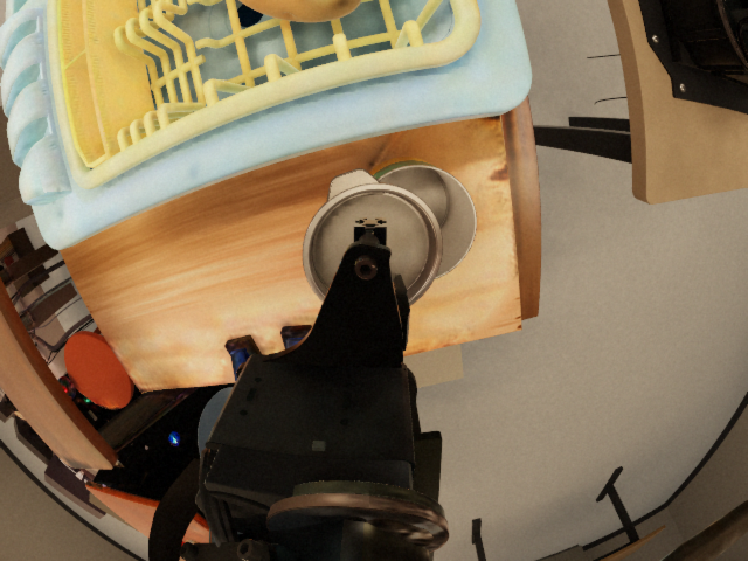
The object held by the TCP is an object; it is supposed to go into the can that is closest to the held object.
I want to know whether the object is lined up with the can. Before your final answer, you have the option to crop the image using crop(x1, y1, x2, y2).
crop(210, 50, 610, 450)
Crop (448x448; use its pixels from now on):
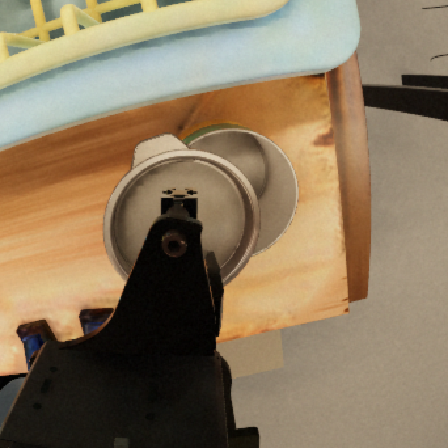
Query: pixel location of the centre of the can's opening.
(232, 198)
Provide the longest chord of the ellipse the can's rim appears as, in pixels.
133 px
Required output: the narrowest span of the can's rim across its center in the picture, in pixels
126 px
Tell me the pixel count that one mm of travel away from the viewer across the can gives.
2.2
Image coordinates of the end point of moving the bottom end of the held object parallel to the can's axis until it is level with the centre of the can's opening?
(180, 213)
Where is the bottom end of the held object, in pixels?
(180, 223)
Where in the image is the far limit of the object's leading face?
(197, 279)
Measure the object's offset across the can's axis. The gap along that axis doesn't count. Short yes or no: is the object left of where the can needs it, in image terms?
Yes
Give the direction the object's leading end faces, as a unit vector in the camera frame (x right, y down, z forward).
[-0.20, -0.41, 0.89]
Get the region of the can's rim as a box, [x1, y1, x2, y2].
[164, 131, 296, 258]
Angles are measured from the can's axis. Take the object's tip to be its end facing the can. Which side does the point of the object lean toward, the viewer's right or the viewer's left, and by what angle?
The viewer's left, 10°
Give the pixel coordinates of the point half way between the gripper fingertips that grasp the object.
(183, 282)
